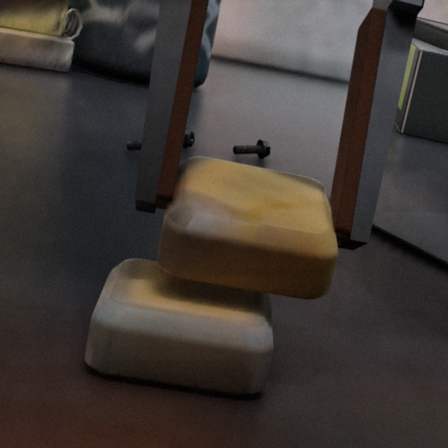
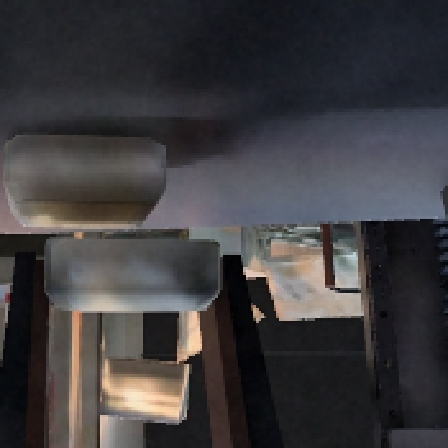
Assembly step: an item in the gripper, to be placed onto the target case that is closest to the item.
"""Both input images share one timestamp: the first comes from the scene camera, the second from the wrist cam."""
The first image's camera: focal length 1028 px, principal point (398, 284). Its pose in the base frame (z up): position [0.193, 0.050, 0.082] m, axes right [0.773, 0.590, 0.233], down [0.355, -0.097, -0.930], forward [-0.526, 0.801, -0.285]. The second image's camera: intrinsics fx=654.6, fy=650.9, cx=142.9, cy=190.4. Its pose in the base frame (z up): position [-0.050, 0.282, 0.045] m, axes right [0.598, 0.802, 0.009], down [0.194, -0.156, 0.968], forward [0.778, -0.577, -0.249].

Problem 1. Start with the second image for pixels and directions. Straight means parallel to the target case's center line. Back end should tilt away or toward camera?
toward

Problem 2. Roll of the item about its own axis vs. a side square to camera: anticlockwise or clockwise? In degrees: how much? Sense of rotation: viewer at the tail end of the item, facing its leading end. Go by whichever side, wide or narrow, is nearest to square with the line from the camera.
clockwise, 5 degrees

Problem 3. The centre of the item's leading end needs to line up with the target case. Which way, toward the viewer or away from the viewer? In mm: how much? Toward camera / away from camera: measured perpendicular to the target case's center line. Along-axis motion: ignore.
away, 8.5 mm

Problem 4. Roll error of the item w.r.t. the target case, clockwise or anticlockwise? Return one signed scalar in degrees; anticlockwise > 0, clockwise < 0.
1

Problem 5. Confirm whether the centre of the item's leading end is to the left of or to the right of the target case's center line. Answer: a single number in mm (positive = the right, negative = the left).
9.8

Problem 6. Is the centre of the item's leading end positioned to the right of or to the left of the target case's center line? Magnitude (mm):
right, 9.8 mm

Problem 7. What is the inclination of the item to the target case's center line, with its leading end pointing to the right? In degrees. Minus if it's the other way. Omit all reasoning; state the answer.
1
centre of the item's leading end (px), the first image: (244, 251)
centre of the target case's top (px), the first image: (191, 289)
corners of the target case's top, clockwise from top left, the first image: (122, 252), (266, 279), (268, 330), (103, 302)
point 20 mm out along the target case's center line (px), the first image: (210, 191)
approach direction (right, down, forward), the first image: [-0.23, 0.93, 0.28]
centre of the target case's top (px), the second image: (83, 216)
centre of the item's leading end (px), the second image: (128, 240)
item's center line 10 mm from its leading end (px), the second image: (127, 288)
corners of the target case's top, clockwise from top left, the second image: (10, 199), (160, 202), (140, 230), (17, 228)
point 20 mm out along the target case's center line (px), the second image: (81, 307)
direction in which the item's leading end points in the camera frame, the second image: [0.01, -1.00, 0.09]
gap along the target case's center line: 6.8 mm
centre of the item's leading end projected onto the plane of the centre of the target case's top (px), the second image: (128, 208)
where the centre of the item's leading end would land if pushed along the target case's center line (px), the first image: (238, 282)
